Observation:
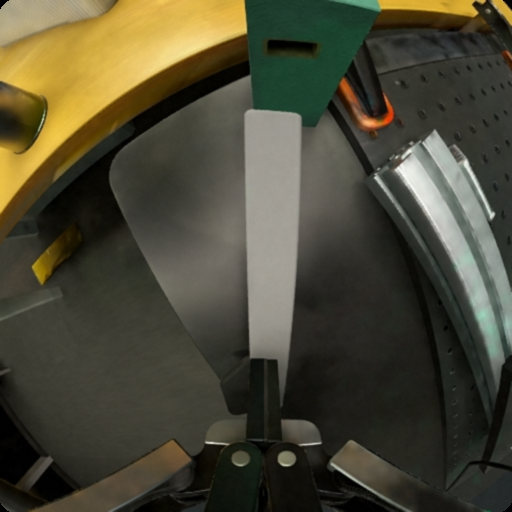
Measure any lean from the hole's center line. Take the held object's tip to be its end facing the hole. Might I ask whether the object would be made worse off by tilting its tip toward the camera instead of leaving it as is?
Yes

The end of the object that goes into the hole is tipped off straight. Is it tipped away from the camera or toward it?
toward

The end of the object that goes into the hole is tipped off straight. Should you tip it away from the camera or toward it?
away

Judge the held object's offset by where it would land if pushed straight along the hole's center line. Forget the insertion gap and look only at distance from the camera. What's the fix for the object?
Move it away from the camera.

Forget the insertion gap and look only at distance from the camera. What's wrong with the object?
Too close to the camera.

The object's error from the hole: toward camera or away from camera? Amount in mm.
Toward camera, 7.3 mm.

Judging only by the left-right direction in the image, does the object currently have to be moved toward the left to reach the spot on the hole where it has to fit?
No
